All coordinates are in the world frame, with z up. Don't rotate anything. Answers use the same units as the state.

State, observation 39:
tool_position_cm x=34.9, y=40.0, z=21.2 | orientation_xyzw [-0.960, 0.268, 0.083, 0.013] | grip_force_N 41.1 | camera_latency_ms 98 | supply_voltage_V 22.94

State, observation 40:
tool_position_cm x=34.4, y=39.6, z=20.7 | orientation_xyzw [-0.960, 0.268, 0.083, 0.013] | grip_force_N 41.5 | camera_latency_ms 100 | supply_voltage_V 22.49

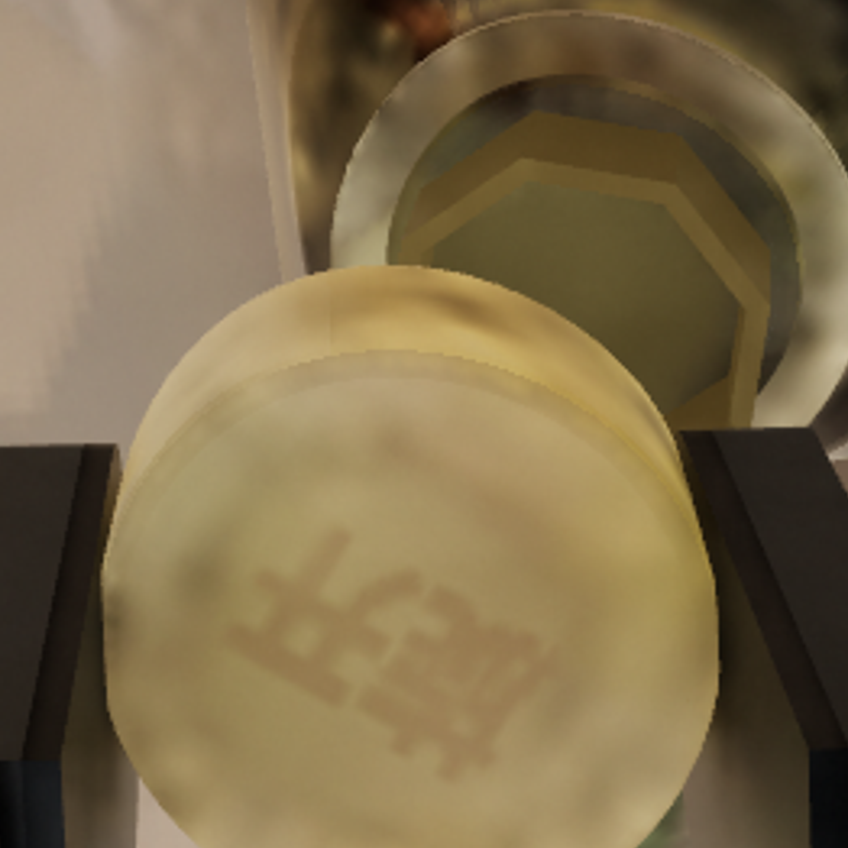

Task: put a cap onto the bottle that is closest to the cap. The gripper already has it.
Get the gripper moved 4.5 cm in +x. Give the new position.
x=38.9, y=39.6, z=20.7

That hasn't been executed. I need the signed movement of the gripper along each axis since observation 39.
x=-0.5, y=-0.4, z=-0.5
